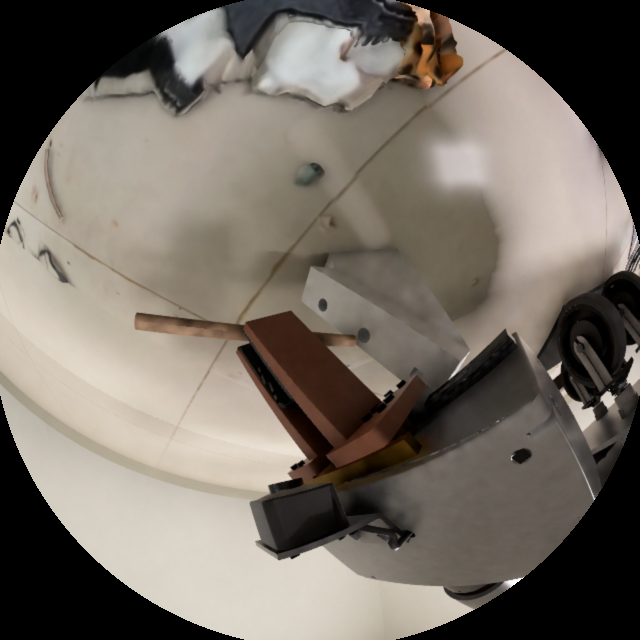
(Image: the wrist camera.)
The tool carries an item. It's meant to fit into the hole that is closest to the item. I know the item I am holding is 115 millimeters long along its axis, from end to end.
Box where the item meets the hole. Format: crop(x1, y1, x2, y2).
crop(290, 290, 390, 390)
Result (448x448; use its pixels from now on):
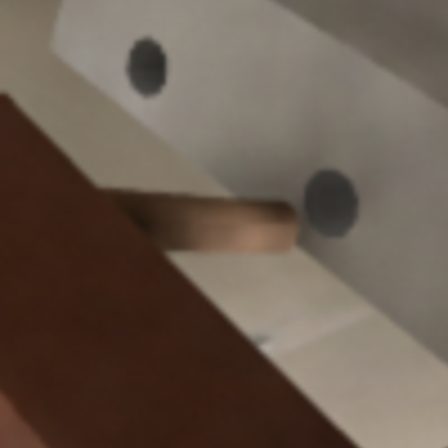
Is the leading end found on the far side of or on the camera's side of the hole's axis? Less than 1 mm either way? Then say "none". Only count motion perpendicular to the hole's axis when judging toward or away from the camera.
far side
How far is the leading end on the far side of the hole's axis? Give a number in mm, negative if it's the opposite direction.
6.7
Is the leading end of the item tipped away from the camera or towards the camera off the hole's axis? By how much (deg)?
8 degrees towards
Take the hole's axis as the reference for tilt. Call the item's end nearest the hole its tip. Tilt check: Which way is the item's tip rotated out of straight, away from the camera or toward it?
The tip is rotated 8° toward the camera.
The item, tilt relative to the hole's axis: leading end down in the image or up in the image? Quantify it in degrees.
12 degrees down
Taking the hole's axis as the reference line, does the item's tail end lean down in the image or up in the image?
up
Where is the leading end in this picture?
(282, 226)
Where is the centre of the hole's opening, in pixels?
(330, 203)
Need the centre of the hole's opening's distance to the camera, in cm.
13.4 cm
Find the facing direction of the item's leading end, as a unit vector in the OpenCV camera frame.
[0.85, 0.10, 0.52]
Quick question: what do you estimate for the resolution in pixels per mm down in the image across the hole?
7.6
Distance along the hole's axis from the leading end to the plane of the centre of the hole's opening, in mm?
2.8 mm
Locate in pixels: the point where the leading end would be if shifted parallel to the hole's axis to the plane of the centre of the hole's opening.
(295, 223)
